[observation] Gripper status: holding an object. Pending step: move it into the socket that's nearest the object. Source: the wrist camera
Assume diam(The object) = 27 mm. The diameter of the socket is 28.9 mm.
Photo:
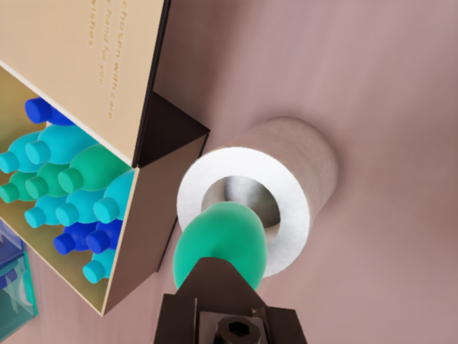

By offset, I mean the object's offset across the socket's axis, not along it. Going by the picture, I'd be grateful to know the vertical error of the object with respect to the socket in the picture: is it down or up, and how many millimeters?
Down, 4 mm
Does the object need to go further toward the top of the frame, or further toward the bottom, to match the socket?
Further toward the top
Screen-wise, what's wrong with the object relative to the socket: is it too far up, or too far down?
It's too far down on the screen.
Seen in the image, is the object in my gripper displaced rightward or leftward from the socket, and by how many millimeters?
Leftward, 2 mm
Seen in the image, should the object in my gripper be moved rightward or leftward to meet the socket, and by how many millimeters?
Rightward, 2 mm
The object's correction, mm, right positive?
2 mm
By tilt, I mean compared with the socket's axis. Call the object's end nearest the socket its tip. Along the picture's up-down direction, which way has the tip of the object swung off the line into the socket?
Upward
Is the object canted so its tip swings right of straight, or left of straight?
Left
